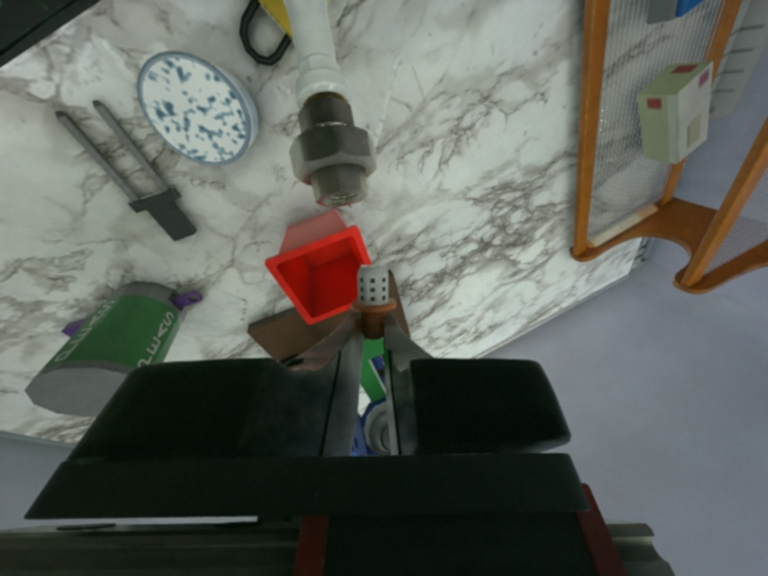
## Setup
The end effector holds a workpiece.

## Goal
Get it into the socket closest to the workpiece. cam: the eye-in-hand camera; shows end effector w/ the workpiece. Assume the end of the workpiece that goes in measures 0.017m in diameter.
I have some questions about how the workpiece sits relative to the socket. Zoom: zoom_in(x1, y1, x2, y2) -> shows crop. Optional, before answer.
zoom_in(290, 170, 480, 360)
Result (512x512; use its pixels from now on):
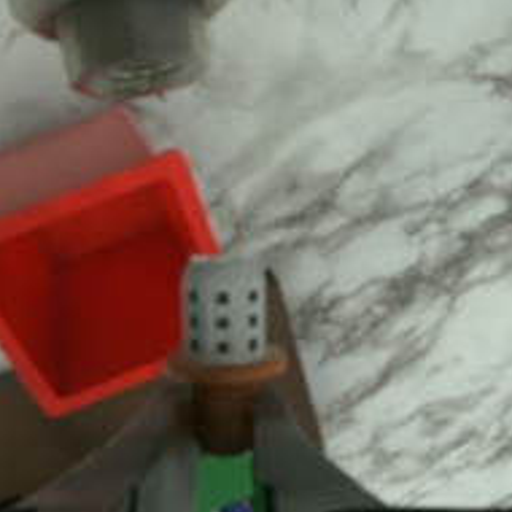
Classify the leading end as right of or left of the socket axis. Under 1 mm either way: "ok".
Right
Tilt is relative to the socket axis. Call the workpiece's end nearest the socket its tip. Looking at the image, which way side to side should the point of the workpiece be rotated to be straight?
Left
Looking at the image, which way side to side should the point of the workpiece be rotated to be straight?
Left
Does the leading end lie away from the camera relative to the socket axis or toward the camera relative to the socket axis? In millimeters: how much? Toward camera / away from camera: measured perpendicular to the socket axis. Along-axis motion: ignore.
Away, 6 mm
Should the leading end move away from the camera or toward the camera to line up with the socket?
Toward
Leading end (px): (223, 258)
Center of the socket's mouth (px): (141, 81)
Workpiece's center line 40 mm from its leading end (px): (225, 439)
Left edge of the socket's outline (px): (92, 90)
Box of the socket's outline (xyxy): [92, 66, 190, 96]
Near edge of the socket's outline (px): (137, 68)
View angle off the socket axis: 75.6°
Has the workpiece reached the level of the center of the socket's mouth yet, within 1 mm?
No
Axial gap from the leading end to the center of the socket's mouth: 36 mm
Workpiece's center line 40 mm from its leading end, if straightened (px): (258, 441)
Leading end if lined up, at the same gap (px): (178, 267)
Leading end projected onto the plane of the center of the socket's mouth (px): (190, 81)
